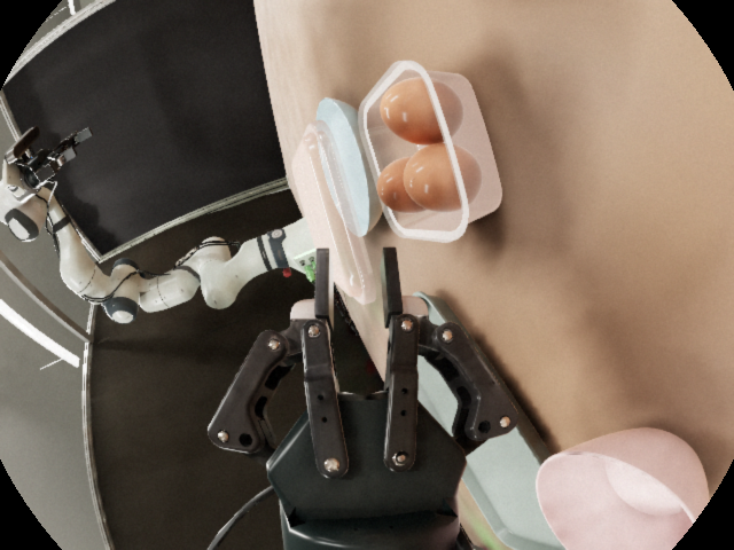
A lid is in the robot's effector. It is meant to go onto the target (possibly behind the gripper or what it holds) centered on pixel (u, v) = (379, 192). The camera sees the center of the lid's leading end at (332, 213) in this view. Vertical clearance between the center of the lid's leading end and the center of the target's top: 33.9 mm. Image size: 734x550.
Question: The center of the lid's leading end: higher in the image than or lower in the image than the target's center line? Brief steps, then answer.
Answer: Leading end at (332, 213), target at (379, 192)
Gap along the axis ≈ 33.9 mm
Pushed straight on, it lands at (381, 198)
Its miss has a component of 6.5 px down in the image
Scale that way ≈ 1.51 px/mm
Offset = 6.5 / 1.51 = 4.3 mm
So: Lower
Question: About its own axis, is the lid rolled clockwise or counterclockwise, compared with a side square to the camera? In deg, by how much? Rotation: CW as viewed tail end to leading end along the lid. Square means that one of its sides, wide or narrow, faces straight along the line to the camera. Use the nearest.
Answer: 4° clockwise
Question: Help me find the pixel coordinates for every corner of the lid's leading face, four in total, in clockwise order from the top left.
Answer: (326, 107), (384, 313), (337, 273), (301, 152)
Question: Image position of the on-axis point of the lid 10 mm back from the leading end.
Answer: (317, 218)
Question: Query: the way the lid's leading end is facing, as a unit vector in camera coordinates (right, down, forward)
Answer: [0.91, -0.34, 0.25]
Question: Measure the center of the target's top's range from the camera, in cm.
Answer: 18.8 cm
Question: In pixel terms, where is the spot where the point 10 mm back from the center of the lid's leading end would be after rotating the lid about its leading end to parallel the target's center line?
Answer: (317, 218)
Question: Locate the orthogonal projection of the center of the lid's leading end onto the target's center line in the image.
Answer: (330, 206)
